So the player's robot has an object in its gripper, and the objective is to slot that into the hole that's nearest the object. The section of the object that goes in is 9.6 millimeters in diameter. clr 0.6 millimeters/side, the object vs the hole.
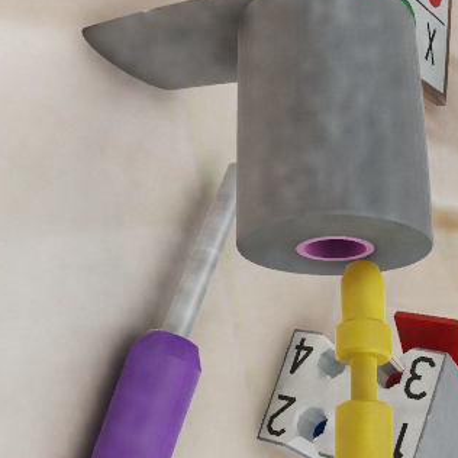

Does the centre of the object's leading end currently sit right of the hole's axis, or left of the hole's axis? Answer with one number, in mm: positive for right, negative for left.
5

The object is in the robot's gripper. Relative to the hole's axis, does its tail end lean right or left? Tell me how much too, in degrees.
Left, 1°

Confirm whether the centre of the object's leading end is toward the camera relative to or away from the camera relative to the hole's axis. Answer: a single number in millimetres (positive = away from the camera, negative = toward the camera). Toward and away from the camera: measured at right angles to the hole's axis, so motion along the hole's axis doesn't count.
3

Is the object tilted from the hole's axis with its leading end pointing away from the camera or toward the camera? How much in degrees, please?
Away, 9°

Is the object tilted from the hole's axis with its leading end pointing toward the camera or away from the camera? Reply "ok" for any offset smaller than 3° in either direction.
Away
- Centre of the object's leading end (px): (362, 265)
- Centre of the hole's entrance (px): (335, 249)
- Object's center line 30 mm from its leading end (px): (363, 432)
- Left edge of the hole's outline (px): (303, 249)
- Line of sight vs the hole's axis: 72°
